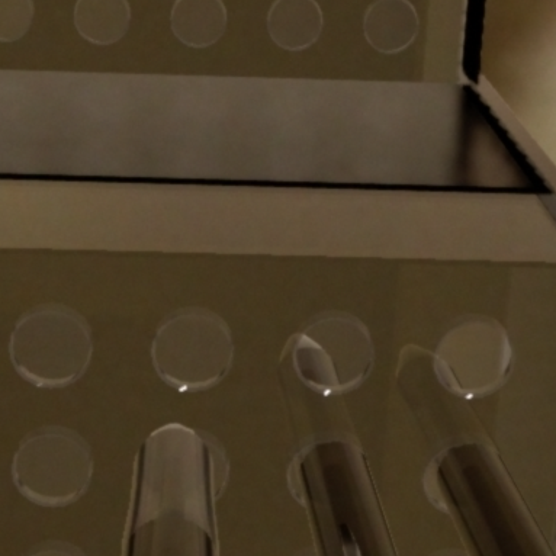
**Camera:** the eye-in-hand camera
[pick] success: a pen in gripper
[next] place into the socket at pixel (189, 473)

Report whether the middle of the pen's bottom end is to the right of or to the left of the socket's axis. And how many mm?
2.4 mm left
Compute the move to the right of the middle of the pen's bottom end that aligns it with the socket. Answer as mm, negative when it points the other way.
2.4
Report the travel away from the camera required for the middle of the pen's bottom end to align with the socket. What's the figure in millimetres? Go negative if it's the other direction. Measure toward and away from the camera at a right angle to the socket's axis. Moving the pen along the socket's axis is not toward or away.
9.1
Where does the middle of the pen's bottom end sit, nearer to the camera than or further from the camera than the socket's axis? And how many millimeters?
9.1 mm nearer
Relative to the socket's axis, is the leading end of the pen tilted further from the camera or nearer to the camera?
further
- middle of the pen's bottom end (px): (174,434)
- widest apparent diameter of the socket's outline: 74 px
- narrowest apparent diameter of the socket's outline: 66 px
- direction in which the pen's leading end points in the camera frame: [-0.03, -0.25, 0.97]
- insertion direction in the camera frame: [-0.02, -0.40, 0.91]
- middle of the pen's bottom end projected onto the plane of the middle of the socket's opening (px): (175,417)
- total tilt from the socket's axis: 9 degrees
